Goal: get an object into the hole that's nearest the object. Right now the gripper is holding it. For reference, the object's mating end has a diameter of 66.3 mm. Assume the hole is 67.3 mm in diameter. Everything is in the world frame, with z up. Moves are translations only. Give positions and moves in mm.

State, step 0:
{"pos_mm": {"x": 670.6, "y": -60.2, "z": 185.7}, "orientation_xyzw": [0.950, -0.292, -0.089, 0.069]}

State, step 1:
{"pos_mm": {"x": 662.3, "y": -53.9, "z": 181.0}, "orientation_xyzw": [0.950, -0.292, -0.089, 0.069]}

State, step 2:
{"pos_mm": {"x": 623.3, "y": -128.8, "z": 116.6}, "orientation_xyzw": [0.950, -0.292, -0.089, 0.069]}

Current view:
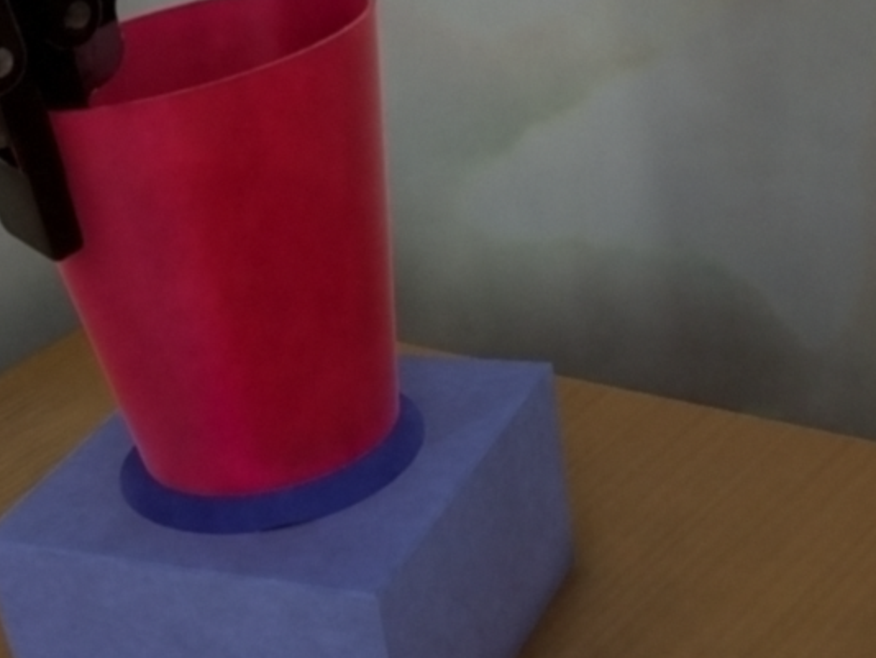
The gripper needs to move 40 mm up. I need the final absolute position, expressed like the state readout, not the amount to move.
{"x": 623.3, "y": -128.8, "z": 156.6}

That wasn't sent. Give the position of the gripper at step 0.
{"x": 670.6, "y": -60.2, "z": 185.7}

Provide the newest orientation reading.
[0.950, -0.292, -0.089, 0.069]
